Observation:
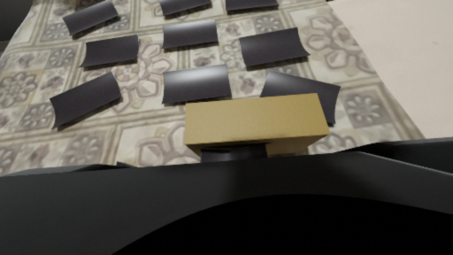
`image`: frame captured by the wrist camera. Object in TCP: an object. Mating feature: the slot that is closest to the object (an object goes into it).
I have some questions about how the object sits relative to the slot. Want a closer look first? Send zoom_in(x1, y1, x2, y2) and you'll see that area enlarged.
zoom_in(170, 80, 320, 230)
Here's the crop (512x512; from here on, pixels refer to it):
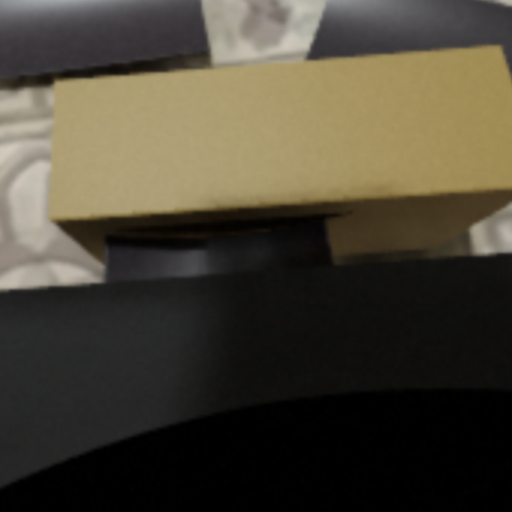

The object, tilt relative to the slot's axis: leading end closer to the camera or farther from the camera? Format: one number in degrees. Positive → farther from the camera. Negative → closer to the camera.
8

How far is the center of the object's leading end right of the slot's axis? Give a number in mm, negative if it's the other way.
-3.7

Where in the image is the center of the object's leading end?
[214, 232]

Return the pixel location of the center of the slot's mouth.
[231, 226]

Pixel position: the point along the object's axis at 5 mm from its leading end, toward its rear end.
[216, 253]

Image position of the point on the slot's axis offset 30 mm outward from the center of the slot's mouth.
[243, 370]

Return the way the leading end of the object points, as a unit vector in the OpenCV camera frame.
[-0.05, -0.86, 0.50]

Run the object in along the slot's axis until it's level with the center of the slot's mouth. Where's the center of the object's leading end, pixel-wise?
[214, 227]
